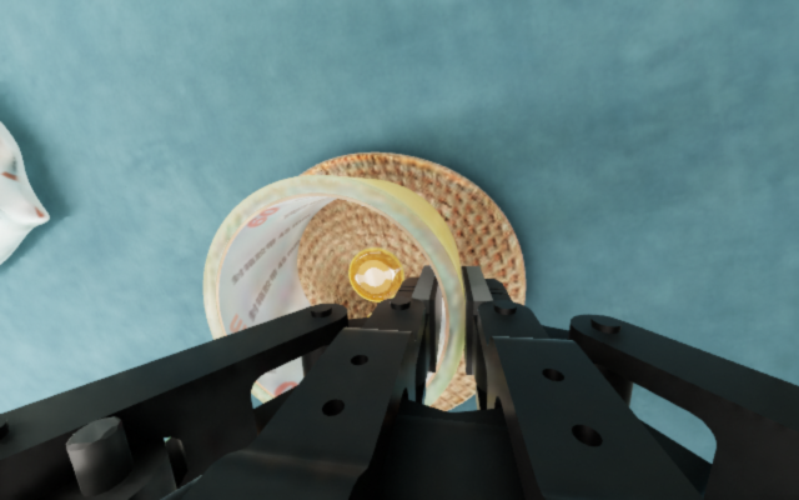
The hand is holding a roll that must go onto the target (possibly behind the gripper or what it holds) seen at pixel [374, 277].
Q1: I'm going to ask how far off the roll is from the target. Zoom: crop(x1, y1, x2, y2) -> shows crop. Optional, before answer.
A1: crop(230, 130, 530, 430)
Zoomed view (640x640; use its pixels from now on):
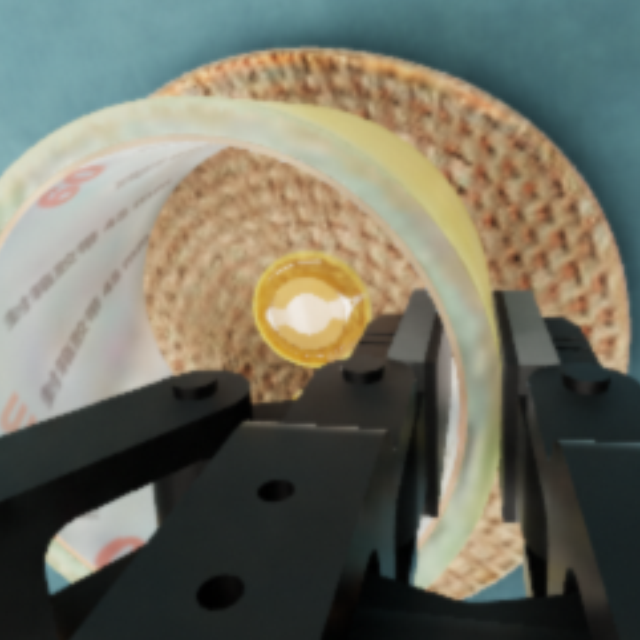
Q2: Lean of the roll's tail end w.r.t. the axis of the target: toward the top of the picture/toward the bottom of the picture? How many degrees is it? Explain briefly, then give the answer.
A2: Leading end at (296, 300)
30 mm back along its center line: (253, 346)
If it were straight, that would be at (252, 347)
The difference has a component of 0.5 px toward the top of the picture
At about 5.04 px/mm, that's 0.5 / 5.04 = 0.1 mm
Its tail end leans asin(0.1 / 30) = 0° that way
Answer: 0°
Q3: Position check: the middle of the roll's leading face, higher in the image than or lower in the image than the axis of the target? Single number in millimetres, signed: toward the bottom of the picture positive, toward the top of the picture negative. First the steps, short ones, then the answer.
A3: Leading end at (296, 300), target at (307, 314)
Gap along the axis ≈ 6.1 mm
Pushed straight on, it lands at (303, 293)
Its miss has a component of 20.7 px toward the top of the picture
Scale that way ≈ 3.91 px/mm
Offset = 20.7 / 3.91 = 5.3 mm
Answer: -5.3
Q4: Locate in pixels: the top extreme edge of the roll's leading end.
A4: (291, 104)
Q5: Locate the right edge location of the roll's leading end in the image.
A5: (490, 310)
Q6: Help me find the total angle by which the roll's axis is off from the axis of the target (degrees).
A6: 0
